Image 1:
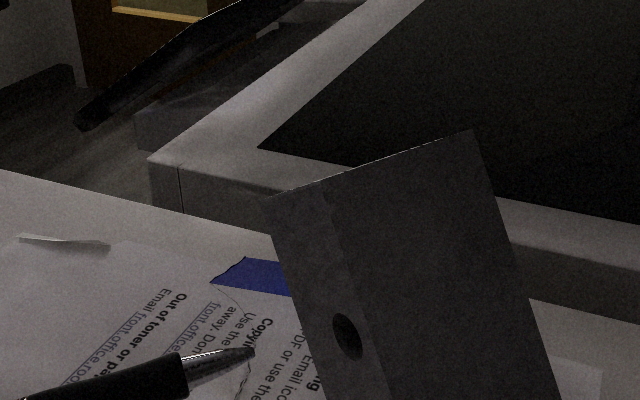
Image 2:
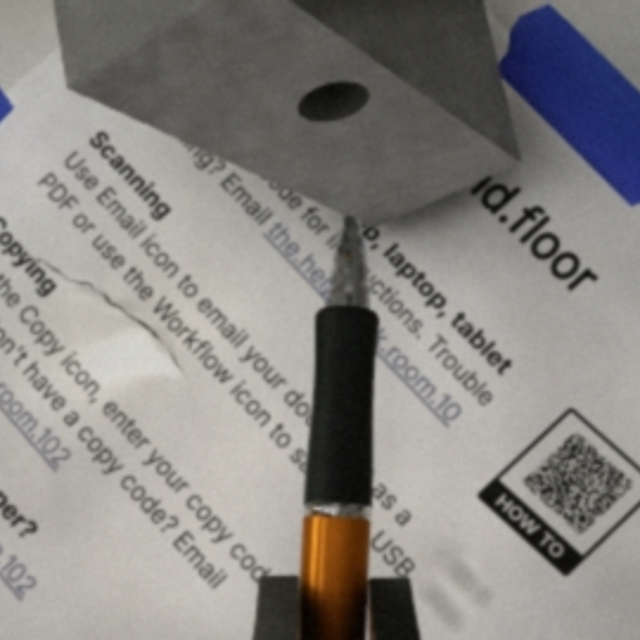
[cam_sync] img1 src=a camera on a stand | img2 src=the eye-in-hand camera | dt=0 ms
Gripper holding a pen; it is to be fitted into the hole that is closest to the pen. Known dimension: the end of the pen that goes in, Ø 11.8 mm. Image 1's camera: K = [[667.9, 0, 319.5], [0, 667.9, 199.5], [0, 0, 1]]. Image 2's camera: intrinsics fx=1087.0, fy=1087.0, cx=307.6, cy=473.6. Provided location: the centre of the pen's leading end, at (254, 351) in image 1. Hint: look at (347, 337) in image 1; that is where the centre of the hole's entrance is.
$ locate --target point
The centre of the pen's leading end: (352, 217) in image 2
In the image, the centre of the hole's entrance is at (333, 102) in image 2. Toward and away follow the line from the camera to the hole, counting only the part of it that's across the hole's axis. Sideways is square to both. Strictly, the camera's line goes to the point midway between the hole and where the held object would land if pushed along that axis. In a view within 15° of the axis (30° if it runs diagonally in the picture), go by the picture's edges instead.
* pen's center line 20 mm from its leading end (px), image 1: (176, 376)
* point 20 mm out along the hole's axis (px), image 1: (286, 367)
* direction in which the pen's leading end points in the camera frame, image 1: [0.93, -0.25, 0.26]
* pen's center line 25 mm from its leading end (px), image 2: (345, 350)
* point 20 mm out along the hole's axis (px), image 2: (352, 195)
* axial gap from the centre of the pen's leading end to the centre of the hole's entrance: 28 mm
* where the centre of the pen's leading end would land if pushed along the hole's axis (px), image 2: (323, 80)
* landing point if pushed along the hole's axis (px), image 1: (343, 310)
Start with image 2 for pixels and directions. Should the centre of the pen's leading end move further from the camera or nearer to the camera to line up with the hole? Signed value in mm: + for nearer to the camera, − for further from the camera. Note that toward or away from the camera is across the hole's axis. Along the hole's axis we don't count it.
-9
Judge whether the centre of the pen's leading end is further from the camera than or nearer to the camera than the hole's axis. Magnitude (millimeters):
9 mm nearer
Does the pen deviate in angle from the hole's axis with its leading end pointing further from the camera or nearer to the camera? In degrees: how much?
3° nearer
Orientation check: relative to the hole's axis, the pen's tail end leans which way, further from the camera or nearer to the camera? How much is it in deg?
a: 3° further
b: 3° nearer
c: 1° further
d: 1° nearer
a
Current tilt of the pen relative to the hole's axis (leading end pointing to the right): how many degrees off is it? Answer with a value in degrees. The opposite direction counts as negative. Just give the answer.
14
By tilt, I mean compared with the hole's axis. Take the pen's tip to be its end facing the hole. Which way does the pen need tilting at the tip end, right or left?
Left
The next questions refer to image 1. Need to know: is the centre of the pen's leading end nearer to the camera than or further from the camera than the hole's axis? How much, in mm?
5 mm nearer
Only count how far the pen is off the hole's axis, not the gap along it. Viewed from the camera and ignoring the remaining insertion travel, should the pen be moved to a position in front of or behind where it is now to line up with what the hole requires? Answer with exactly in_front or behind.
behind
